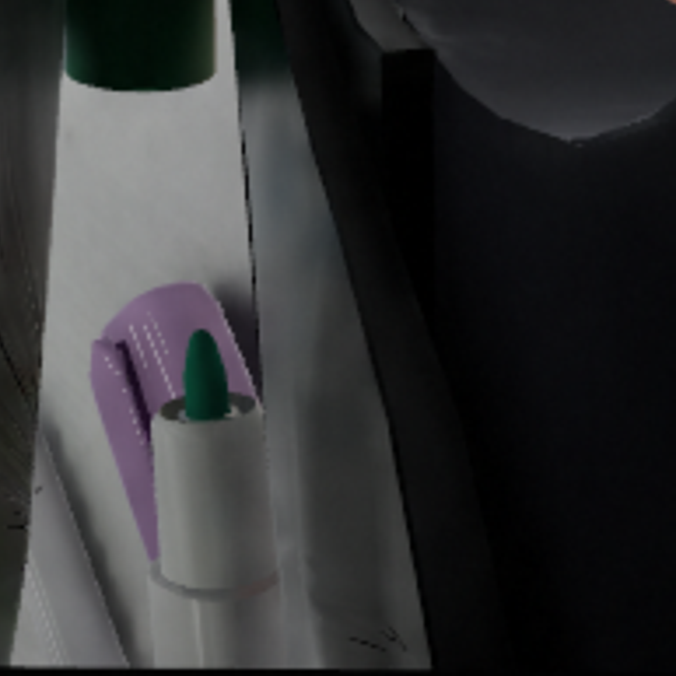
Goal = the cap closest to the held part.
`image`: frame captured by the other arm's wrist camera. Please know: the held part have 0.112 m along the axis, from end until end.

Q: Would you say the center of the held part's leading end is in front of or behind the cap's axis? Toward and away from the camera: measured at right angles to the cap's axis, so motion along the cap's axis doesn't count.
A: behind
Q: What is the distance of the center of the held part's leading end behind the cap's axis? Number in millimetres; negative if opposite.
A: 5
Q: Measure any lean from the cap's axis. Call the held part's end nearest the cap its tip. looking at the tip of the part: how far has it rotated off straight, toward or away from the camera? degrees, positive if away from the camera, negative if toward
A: +3°
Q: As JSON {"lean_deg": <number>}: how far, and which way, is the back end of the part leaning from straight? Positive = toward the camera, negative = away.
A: {"lean_deg": 3}
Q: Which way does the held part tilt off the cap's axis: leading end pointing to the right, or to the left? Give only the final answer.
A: left
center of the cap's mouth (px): (140, 78)
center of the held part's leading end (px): (200, 328)
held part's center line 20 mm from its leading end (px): (223, 590)
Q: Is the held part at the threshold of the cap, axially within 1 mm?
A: no
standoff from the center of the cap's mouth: 21 mm
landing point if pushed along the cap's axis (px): (200, 67)
